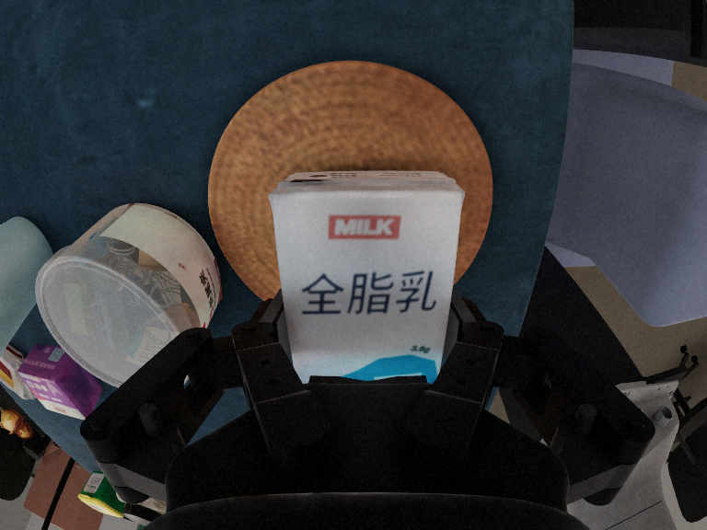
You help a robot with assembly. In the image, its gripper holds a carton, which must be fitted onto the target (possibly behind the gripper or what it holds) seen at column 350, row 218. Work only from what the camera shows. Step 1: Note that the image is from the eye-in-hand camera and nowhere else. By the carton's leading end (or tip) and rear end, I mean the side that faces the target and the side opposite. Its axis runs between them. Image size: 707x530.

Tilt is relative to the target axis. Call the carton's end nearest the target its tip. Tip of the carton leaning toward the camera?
No
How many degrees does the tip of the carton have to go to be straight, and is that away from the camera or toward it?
7°, toward the camera
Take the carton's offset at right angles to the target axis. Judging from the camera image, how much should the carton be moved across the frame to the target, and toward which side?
7.1 mm toward the left
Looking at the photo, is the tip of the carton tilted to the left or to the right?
To the right.
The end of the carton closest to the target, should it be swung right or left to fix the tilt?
It should be swung left.
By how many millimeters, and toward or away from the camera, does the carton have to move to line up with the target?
21.7 mm toward the camera.
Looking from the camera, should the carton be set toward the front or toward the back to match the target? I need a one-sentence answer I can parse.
It should be set toward the front.
